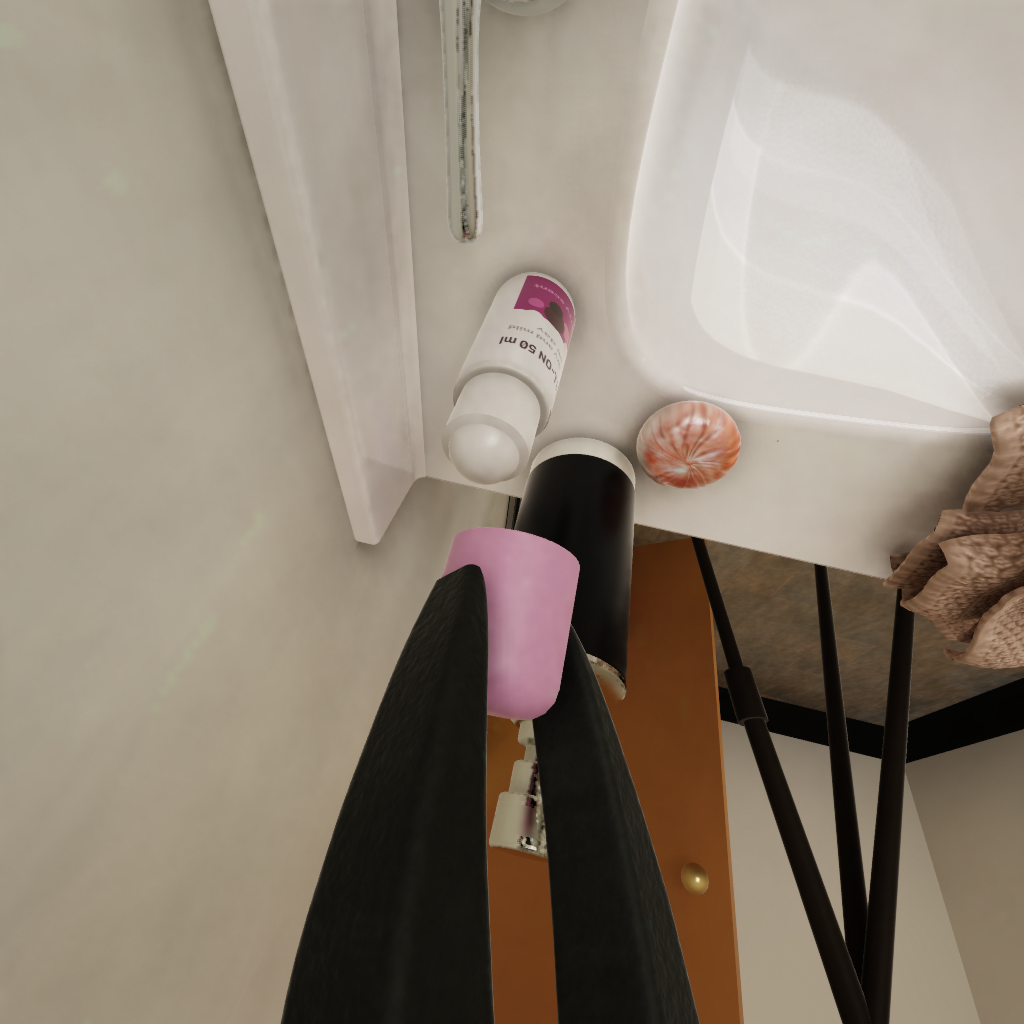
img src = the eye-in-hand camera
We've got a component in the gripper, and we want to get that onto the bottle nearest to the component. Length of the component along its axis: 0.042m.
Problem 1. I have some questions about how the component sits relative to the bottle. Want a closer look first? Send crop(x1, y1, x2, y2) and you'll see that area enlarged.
crop(340, 350, 700, 710)
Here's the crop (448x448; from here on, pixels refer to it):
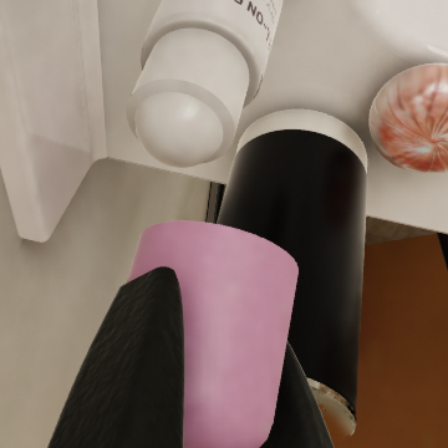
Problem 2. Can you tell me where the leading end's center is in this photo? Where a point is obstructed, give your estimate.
[218, 256]
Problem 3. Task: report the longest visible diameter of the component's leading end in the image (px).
162 px
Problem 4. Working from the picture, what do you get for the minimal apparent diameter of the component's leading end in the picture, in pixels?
58 px
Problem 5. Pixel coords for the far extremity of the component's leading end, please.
[205, 279]
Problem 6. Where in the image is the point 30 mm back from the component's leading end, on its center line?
[188, 390]
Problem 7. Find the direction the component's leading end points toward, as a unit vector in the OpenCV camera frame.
[0.21, -0.88, 0.43]
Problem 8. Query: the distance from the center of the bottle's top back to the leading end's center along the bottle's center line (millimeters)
28 mm
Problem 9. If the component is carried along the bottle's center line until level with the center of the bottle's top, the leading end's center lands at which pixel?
[239, 169]
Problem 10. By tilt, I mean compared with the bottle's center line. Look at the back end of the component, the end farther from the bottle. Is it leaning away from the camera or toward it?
Away
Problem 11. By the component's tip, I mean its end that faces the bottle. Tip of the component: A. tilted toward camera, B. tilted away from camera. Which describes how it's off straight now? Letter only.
A
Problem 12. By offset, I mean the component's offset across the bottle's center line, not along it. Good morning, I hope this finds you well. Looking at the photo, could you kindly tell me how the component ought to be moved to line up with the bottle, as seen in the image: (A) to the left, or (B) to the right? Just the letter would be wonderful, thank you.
A
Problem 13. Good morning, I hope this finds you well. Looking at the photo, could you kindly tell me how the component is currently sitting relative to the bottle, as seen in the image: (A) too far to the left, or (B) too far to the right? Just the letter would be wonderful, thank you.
B
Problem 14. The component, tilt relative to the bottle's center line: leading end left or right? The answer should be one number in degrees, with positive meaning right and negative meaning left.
-2
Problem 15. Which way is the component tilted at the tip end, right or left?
Left
